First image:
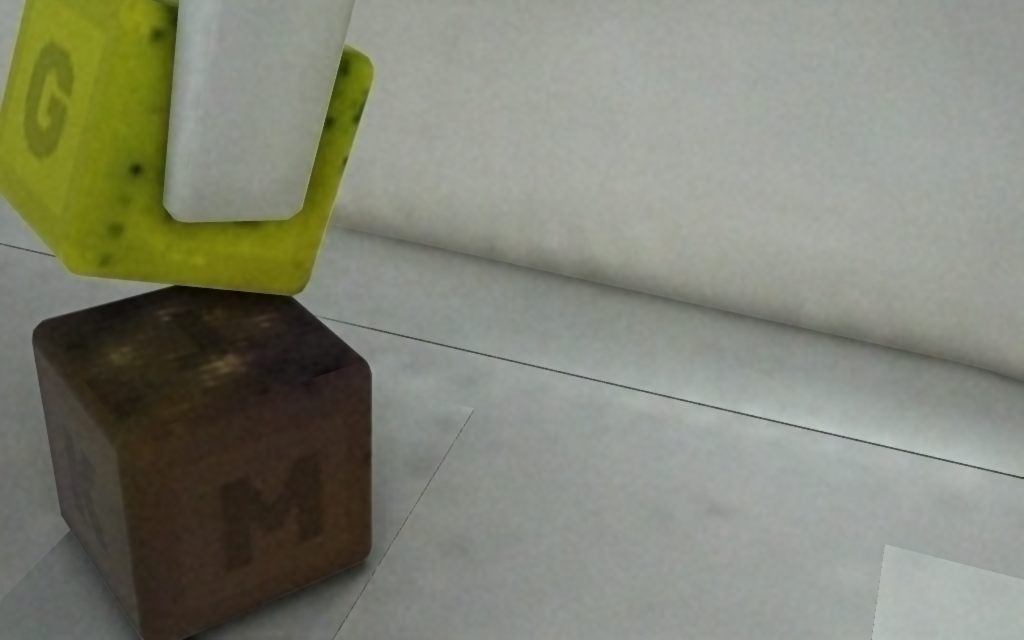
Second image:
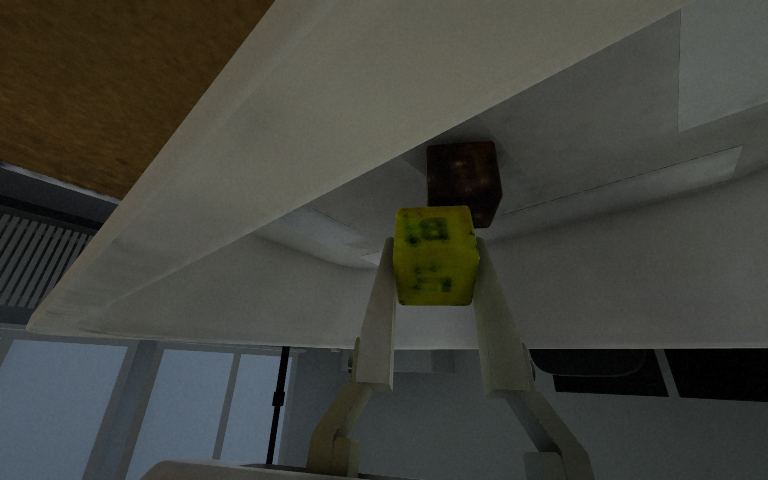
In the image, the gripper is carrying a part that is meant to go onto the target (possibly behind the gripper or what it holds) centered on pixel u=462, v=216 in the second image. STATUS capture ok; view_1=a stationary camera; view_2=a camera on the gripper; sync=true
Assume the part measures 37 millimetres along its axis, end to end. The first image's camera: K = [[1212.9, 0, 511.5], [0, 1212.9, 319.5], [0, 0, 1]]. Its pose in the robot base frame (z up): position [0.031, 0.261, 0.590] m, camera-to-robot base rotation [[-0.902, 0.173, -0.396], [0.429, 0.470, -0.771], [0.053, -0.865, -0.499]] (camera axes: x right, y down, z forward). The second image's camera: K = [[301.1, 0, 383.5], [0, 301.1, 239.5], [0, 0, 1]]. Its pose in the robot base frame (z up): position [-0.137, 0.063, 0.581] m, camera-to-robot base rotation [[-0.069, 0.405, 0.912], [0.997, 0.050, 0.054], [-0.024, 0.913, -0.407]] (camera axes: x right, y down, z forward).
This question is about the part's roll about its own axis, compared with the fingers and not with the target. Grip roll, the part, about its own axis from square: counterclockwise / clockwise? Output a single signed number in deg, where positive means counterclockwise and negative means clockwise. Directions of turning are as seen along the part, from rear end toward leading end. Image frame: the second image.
2
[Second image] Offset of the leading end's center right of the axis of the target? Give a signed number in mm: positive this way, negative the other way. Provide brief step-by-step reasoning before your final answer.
Leading end at (432, 230), target at (462, 216)
Gap along the axis ≈ 8.0 mm
Pushed straight on, it lands at (431, 217)
Its miss has a component of 30.5 px left
Scale that way ≈ 1.87 px/mm
Offset = 30.5 / 1.87 = 16.3 mm
Answer: -16.3
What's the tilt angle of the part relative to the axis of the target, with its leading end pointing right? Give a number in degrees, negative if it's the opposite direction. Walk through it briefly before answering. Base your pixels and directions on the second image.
Leading end at (432, 230)
30 mm back along its center line: (434, 274)
If it were straight, that would be at (434, 284)
The difference has a component of 1.6 px right
At about 2.08 px/mm, that's 1.6 / 2.08 = 0.8 mm
Its rear end leans asin(0.8 / 30) = 2° that way, so its leading end points left
Answer: -2
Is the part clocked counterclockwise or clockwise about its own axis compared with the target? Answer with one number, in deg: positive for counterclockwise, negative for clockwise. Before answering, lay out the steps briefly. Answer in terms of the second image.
Across its leading end, its midline runs from (399, 231) to (466, 230)
Matched to the target, that would run from (399, 231) to (466, 229)
So it's rolled about 0°
Answer: 0
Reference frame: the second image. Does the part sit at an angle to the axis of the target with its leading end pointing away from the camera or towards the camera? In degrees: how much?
21° away
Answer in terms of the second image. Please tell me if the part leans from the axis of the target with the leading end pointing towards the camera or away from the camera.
away
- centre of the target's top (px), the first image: (198, 338)
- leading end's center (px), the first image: (144, 242)
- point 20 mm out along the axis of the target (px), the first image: (187, 207)
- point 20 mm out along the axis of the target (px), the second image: (465, 250)
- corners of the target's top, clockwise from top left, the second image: (429, 200), (503, 197), (489, 229), (429, 231)
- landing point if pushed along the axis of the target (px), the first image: (149, 290)
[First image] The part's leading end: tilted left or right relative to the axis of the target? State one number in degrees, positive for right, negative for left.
-19
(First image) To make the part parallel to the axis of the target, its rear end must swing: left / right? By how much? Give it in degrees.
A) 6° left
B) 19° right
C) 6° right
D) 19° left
D
